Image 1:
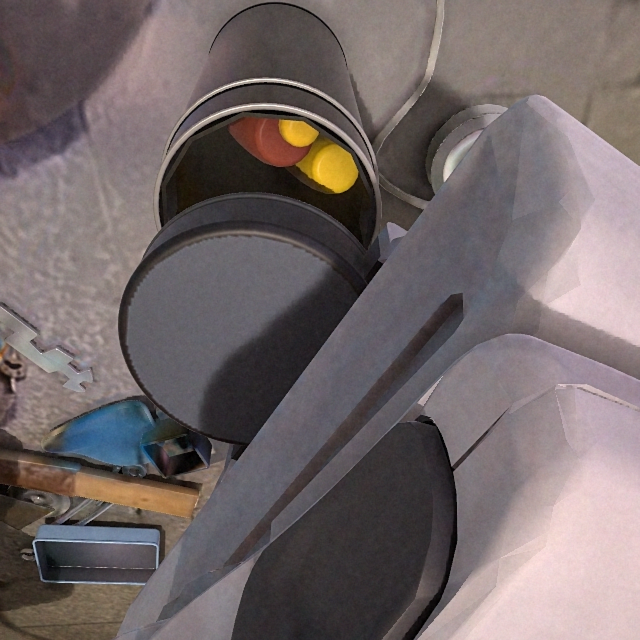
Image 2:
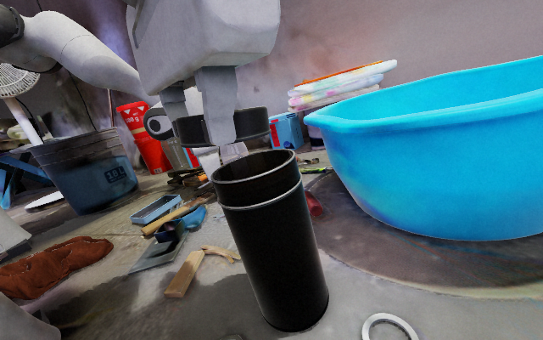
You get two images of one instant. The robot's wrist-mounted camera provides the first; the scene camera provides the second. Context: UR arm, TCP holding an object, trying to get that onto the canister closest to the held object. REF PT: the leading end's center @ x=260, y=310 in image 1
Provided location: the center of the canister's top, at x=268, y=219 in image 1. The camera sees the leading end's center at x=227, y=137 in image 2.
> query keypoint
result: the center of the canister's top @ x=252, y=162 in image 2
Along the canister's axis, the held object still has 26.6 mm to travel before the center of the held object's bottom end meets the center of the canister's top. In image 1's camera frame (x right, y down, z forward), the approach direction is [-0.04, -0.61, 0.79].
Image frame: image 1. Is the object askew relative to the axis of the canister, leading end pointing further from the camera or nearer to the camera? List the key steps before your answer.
Leading end at x=260, y=310
20 mm back along its center line: x=252, y=343
If it were straight, that would be at x=257, y=349
The difference has a component of 4.9 px nearer to the camera
At about 2.49 px/mm, that's 4.9 / 2.49 = 2.0 mm
Its back end leans asin(2.0 / 20) = 6° that way, so its leading end points further from the camera
=> Further
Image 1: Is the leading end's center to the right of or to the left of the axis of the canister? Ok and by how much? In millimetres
Left, 1.0 mm
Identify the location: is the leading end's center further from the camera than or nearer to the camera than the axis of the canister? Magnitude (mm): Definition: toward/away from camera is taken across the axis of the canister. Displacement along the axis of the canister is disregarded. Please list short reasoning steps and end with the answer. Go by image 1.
Image 1: leading end at x=260, y=310, canister at x=268, y=219
Image 2: leading end at x=227, y=137, canister at x=252, y=162
Let g be the gap along the axis, d the offset away from image 1's camera, and s the offset to the right in image 1
s ≈ -1.0 mm
In image 1 it looks 30.5 mm out along the axis: 0.47 g + 0.88 d = 30.5
In image 2 it looks 29.0 mm out along the axis: 0.97 g + 0.15 d - 0.21 s = 29.0
Solving: g = 26.5 mm, d = 20.5 mm
=> Further, 20.5 mm
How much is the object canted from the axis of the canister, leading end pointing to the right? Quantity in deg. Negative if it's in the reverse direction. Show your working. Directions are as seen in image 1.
Leading end at x=260, y=310
20 mm back along its center line: x=252, y=343
If it were straight, that would be at x=257, y=349
The difference has a component of 5.9 px to the left
At about 3.27 px/mm, that's 5.9 / 3.27 = 1.8 mm
Its back end leans asin(1.8 / 20) = 5° that way, so its leading end points to the right
=> 5
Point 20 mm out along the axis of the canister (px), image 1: x=267, y=248
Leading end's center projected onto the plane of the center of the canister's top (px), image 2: x=236, y=164
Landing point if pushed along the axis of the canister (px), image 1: x=262, y=268
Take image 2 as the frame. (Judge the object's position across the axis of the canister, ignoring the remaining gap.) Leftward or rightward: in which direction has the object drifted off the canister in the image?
Leftward
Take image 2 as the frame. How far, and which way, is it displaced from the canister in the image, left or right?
15.3 mm left
